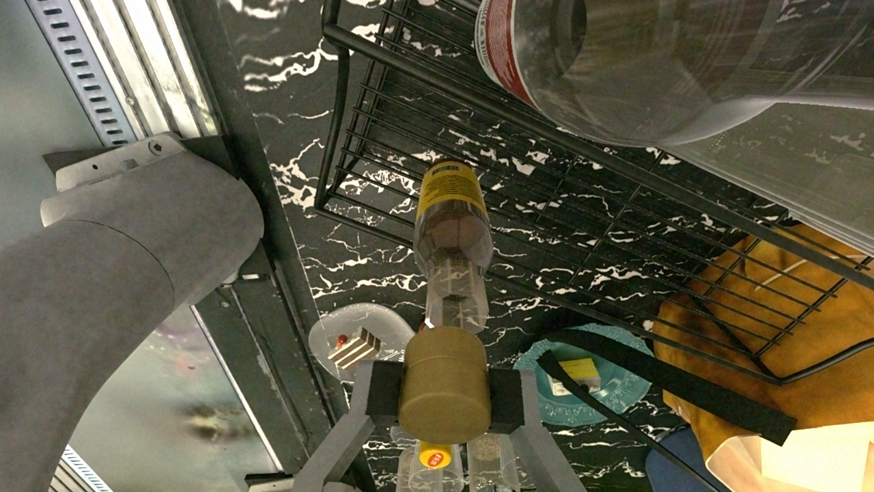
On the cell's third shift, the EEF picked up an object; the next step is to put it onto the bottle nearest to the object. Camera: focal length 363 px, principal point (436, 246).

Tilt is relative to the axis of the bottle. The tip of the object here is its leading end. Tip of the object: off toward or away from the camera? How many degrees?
Toward, 5°
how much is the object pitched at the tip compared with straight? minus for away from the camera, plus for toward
+5°
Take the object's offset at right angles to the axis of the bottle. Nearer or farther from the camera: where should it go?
nearer
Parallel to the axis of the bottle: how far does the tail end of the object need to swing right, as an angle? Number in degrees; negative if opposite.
1
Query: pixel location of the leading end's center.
(445, 353)
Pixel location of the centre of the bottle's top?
(456, 316)
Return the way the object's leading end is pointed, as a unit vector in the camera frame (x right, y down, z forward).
[0.02, -0.56, 0.83]
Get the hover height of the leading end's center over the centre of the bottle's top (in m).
0.0083 m
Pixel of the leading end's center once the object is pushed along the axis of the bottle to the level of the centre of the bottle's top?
(444, 337)
